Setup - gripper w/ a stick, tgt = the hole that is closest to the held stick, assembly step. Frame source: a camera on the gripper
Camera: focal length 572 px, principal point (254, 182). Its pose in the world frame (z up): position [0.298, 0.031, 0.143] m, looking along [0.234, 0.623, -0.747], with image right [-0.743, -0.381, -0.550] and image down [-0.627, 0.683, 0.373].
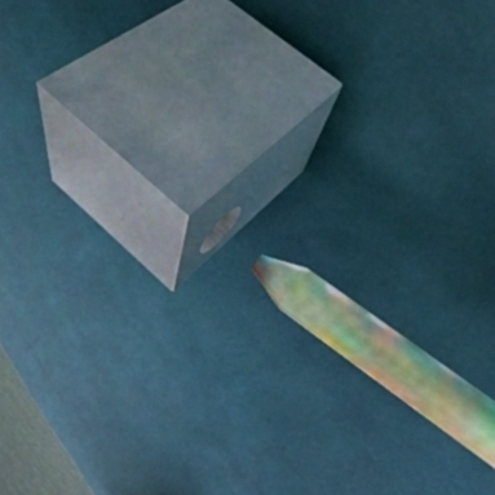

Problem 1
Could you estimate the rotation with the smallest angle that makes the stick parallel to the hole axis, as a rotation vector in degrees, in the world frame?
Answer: [0, 3, -4]

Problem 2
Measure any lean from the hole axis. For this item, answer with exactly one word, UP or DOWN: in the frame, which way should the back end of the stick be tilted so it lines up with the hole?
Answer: DOWN

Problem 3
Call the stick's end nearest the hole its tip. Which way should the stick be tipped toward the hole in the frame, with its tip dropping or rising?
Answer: rising

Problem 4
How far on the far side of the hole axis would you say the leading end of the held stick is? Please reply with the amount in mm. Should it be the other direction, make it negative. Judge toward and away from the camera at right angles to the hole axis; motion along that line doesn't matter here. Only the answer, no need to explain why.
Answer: -4

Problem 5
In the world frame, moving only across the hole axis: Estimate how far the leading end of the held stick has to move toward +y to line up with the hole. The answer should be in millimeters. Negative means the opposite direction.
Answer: 3

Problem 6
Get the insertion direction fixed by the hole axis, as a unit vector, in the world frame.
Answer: [1.00, 0.01, 0.00]
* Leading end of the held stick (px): (256, 261)
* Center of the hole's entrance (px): (220, 230)
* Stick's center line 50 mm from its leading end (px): (439, 394)
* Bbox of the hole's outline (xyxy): [200, 206, 240, 253]
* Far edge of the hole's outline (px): (225, 234)
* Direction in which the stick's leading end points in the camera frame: [-0.80, -0.55, 0.25]
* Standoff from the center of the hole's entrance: 13 mm
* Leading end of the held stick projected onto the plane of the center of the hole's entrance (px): (217, 227)
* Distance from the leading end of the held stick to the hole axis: 4 mm
